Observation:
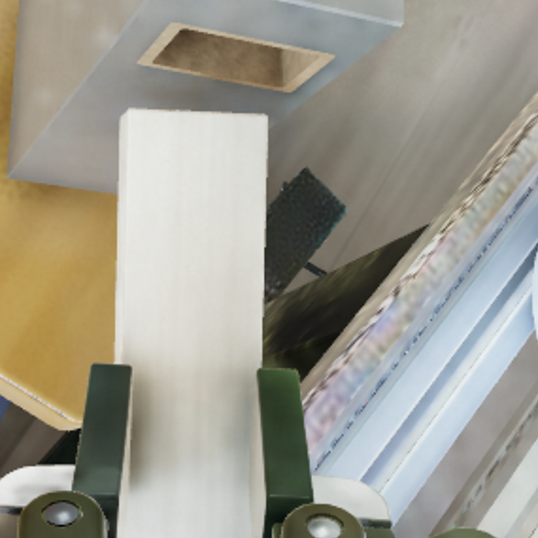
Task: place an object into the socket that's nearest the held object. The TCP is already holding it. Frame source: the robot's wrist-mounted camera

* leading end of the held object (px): [192, 114]
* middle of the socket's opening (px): [235, 59]
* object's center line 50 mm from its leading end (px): [185, 395]
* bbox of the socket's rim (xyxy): [150, 27, 321, 88]
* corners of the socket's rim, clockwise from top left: [182, 27], [321, 56], [282, 88], [150, 63]
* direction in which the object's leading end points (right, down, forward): [0.03, -1.00, -0.03]
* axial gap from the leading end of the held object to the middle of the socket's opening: 7.4 mm
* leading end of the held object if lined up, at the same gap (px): [234, 99]
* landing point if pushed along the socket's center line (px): [193, 76]
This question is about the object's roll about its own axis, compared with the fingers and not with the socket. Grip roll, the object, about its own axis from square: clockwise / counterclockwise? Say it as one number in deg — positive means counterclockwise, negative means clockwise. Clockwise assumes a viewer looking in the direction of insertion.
-7
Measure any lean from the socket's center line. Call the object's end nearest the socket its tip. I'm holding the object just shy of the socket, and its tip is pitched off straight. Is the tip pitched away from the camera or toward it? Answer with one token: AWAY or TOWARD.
TOWARD
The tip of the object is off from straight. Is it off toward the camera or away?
toward
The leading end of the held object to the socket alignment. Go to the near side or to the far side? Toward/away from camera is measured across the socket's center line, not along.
near side
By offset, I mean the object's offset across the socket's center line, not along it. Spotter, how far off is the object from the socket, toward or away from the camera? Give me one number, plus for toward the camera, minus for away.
-7.7 mm
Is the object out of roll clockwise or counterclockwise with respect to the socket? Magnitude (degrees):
counterclockwise, 12°
